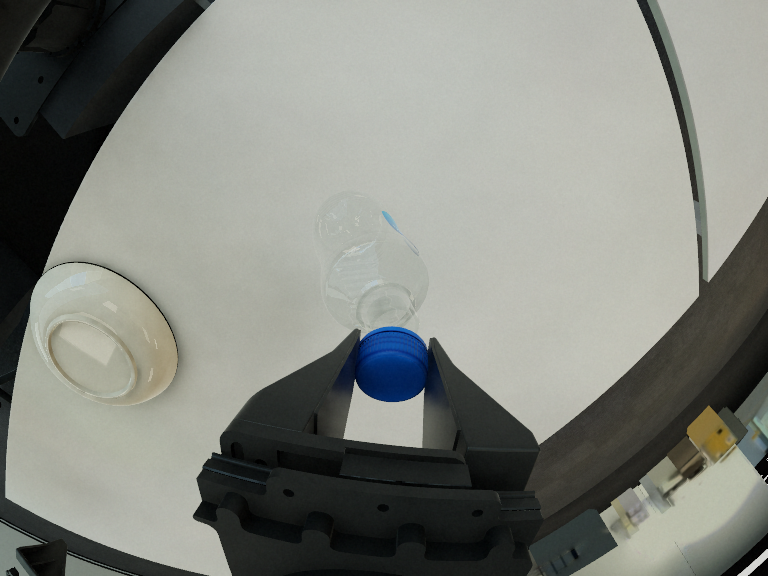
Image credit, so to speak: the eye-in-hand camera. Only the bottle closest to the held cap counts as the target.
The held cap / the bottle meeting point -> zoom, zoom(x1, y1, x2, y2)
zoom(320, 280, 440, 400)
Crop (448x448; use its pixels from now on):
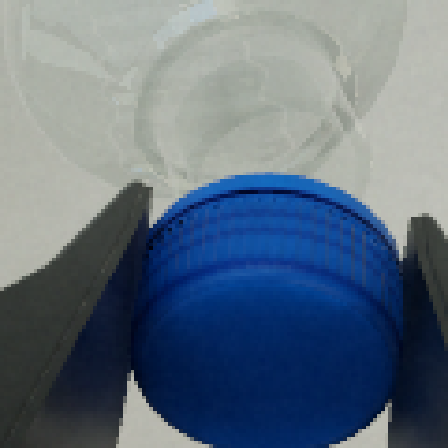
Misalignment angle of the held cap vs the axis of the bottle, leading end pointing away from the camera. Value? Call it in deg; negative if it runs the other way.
6
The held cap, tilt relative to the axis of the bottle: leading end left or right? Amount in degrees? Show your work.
Leading end at [270, 276]
10 mm back along its center line: [267, 333]
If it were straight, that would be at [292, 332]
The difference has a component of 23.7 px left
At about 8.67 px/mm, that's 23.7 / 8.67 = 2.7 mm
Its back end leans asin(2.7 / 10) = 16° that way, so its leading end points right
Answer: 16° right
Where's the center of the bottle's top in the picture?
[277, 181]
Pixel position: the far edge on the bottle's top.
[303, 249]
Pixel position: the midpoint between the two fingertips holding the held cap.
[284, 247]
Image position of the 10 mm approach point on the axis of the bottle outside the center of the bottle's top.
[297, 229]
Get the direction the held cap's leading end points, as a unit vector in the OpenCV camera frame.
[0.06, -0.52, 0.85]
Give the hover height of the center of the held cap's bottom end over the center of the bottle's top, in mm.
18.0
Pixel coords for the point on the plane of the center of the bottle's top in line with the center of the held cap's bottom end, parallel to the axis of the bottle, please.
[235, 186]
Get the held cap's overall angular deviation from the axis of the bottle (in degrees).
17
